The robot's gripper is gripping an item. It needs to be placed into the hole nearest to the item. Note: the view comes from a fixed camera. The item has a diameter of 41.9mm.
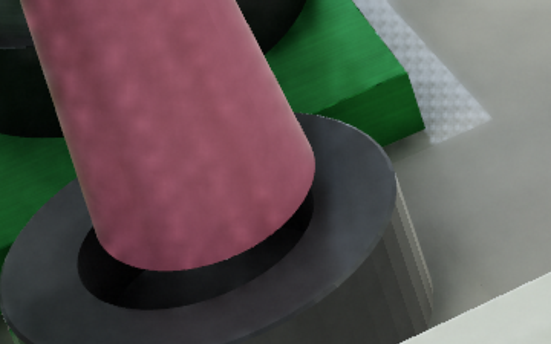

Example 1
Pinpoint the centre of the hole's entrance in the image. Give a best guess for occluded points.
(195, 231)

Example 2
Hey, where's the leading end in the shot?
(204, 192)

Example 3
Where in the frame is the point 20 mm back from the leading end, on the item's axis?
(169, 108)

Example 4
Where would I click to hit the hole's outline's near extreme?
(219, 295)

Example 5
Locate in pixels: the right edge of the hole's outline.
(311, 188)

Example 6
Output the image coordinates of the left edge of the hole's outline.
(78, 275)

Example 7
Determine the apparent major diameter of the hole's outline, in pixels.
248

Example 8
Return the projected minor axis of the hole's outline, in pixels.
132

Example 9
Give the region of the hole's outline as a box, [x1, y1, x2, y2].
[77, 158, 314, 309]

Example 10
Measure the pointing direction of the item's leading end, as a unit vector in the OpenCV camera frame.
[0.27, 0.72, 0.64]

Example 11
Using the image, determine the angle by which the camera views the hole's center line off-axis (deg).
57.7

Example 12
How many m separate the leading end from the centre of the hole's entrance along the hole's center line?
0.0061 m

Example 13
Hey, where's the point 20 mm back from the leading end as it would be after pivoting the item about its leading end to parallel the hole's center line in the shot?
(170, 102)

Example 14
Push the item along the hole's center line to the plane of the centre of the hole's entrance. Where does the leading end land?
(214, 219)

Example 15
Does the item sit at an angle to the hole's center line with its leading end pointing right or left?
right

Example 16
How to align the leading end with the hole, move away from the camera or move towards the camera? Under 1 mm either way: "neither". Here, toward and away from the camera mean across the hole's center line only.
towards

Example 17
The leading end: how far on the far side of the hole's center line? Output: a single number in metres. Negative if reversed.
0.0018

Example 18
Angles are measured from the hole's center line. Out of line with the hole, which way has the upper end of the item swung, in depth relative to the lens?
Toward the lens

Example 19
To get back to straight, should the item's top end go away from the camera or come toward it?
Away
